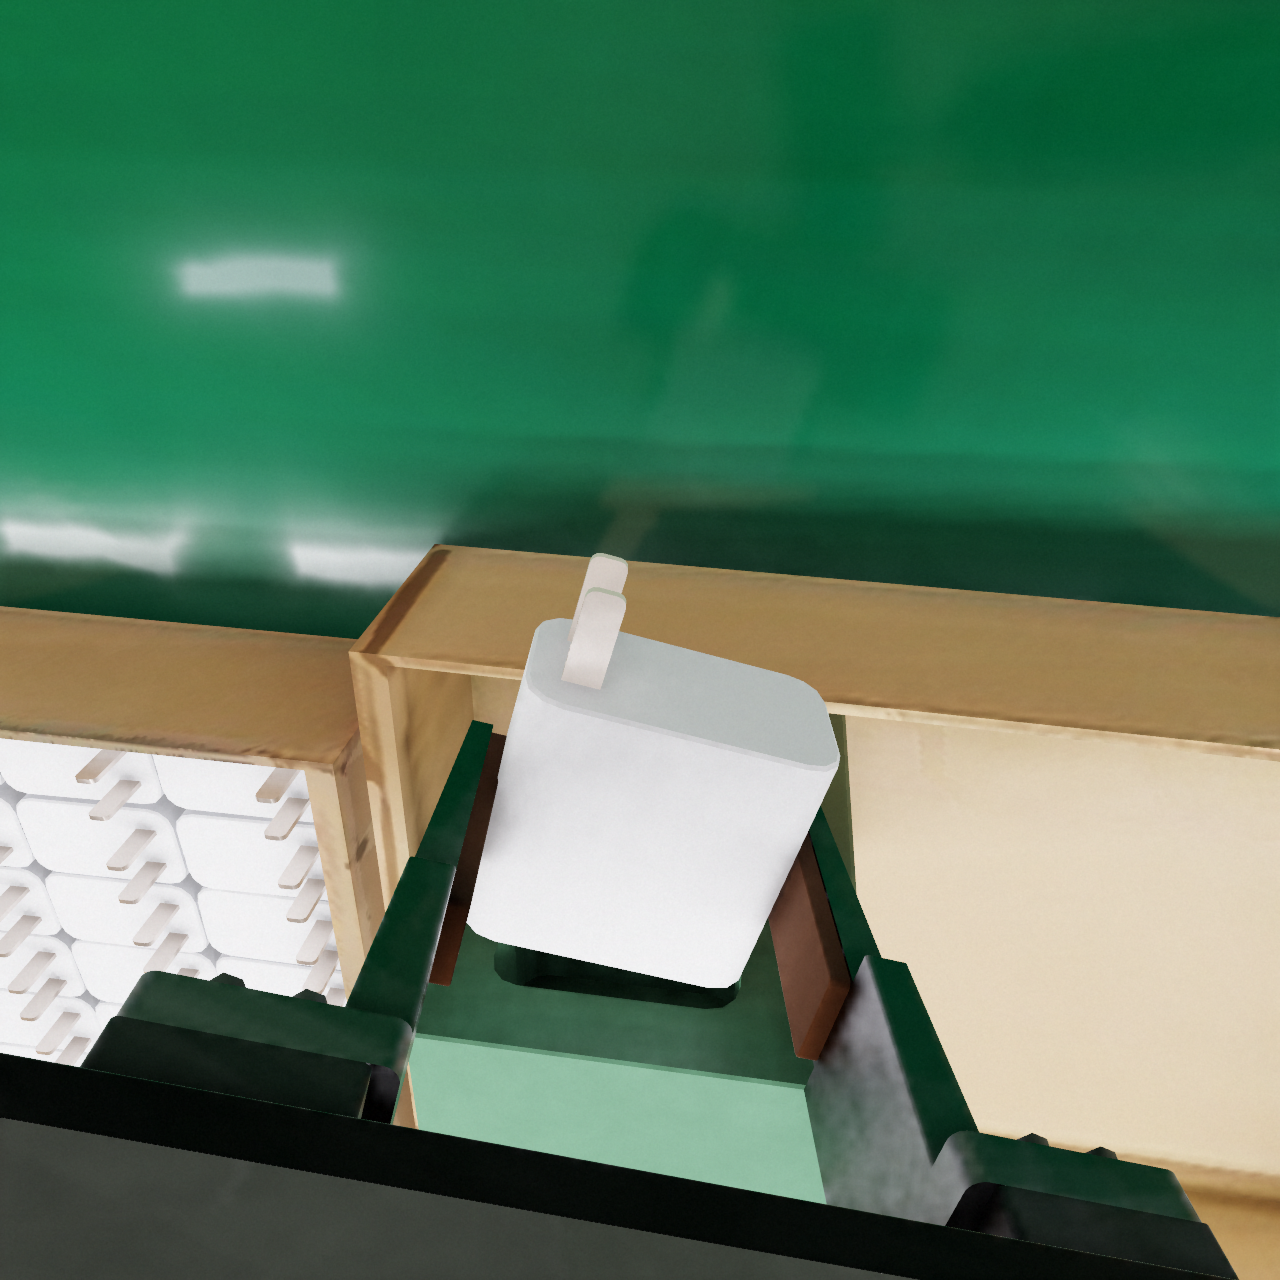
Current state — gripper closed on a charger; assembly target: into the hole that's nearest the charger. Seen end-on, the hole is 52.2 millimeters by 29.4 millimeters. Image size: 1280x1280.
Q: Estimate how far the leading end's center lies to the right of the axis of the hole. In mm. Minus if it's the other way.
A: -3.3

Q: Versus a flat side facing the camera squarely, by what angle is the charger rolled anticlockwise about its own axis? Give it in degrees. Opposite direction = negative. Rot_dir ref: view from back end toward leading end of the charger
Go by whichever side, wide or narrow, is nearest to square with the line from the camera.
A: 12

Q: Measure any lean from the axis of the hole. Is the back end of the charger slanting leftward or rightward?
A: It slants rightward.

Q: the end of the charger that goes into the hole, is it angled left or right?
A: left

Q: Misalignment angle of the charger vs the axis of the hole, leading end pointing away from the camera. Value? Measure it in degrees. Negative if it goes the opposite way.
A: -1

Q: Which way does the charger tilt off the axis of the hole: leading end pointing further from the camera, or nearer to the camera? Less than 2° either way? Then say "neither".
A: neither

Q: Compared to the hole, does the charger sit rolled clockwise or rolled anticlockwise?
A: Anticlockwise

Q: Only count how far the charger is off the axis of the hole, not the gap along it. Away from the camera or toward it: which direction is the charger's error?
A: Toward the camera.

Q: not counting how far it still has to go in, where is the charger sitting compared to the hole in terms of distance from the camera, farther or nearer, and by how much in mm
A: nearer, 20.0 mm
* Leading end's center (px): (604, 910)
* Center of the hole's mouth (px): (621, 942)
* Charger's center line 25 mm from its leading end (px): (643, 805)
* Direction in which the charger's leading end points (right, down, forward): [-0.28, 0.84, 0.46]
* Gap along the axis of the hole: 29.5 mm
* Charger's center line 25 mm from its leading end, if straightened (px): (605, 803)
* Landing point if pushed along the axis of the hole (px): (604, 1019)
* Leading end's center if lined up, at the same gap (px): (622, 837)
